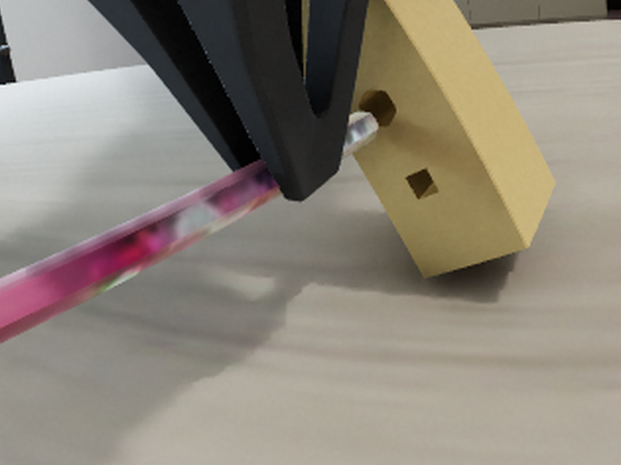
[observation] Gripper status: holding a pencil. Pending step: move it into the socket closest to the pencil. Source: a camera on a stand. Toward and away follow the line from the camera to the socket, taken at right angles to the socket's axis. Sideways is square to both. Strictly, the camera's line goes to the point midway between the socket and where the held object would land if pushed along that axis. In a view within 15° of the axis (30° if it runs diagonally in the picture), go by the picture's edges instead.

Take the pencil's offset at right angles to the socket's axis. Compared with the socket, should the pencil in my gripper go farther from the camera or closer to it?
It should go closer to the camera.
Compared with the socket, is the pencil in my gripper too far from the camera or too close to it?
It's too far from the camera.
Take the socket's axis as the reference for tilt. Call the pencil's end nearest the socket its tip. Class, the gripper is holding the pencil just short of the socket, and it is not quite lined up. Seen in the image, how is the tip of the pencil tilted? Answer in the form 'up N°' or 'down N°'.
down 6°
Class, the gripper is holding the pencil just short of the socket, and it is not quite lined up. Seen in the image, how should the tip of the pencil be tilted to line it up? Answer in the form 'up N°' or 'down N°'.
up 6°
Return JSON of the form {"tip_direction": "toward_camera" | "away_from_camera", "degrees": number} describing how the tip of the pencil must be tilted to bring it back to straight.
{"tip_direction": "toward_camera", "degrees": 4}
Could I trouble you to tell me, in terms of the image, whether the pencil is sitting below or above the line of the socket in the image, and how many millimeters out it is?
Below, 1.5 mm
